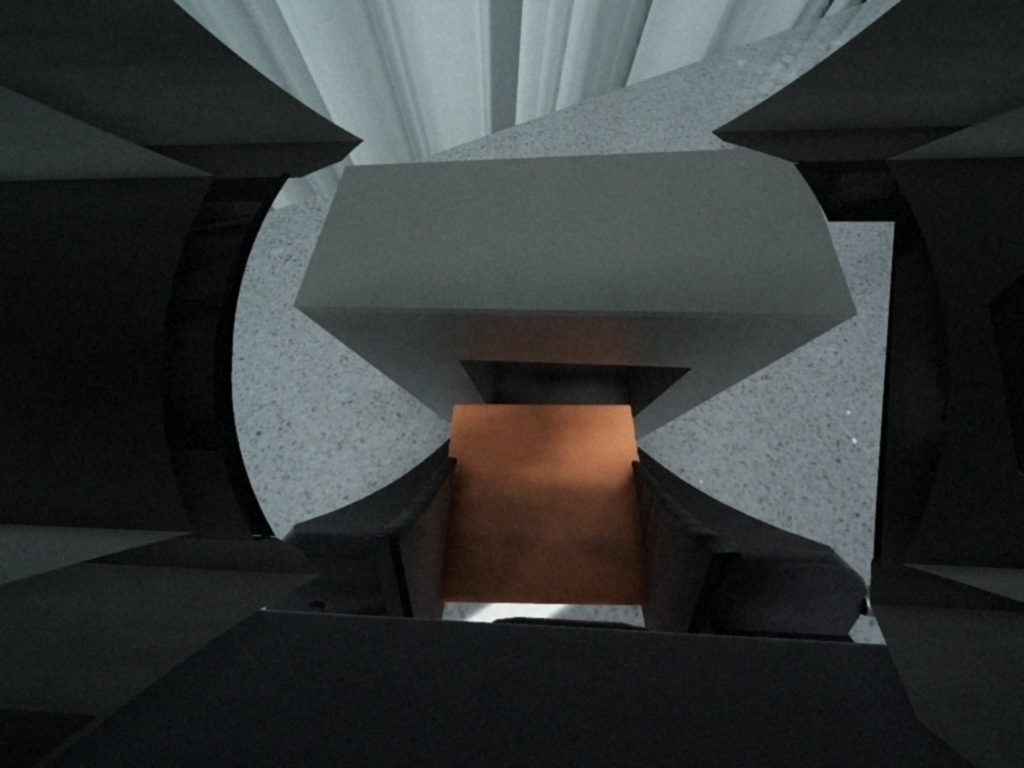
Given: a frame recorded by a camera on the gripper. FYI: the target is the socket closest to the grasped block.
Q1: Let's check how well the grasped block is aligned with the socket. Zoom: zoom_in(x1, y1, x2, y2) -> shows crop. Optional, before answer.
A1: zoom_in(330, 180, 860, 710)
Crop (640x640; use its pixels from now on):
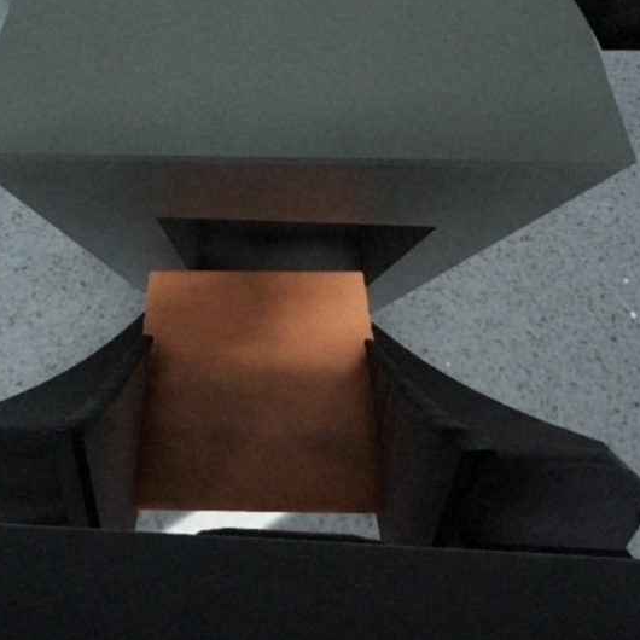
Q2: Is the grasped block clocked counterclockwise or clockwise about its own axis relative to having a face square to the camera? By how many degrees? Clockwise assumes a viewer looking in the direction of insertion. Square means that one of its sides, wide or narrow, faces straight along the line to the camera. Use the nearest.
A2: clockwise, 3 degrees
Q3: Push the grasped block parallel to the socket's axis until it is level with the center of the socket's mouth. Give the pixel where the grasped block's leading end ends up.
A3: (251,278)
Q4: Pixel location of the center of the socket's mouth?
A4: (281,261)
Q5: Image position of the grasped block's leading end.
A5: (249,298)
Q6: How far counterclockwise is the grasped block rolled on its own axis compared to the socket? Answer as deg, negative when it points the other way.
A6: -4
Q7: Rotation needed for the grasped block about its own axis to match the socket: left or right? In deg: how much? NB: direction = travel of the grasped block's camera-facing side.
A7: left, 4 degrees
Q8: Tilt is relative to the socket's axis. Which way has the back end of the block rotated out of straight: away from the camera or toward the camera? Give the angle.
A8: Toward the camera, 4°
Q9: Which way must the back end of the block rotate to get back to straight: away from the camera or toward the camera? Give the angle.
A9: Away from the camera, 4°
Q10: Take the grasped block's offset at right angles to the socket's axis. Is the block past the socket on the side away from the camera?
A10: Yes
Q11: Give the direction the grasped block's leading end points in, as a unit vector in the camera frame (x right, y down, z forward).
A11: [0.01, -0.91, 0.41]
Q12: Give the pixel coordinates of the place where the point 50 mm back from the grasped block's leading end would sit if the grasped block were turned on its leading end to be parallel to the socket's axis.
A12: (241,453)
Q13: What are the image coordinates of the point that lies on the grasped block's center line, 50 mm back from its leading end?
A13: (253,456)
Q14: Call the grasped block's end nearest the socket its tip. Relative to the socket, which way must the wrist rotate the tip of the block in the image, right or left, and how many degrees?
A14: Right, 4 degrees
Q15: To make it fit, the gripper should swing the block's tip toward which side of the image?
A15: Right
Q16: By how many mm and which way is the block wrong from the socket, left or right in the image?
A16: 10 mm left
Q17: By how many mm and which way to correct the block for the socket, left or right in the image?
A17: 10 mm right
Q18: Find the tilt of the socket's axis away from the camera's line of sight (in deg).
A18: 72 degrees
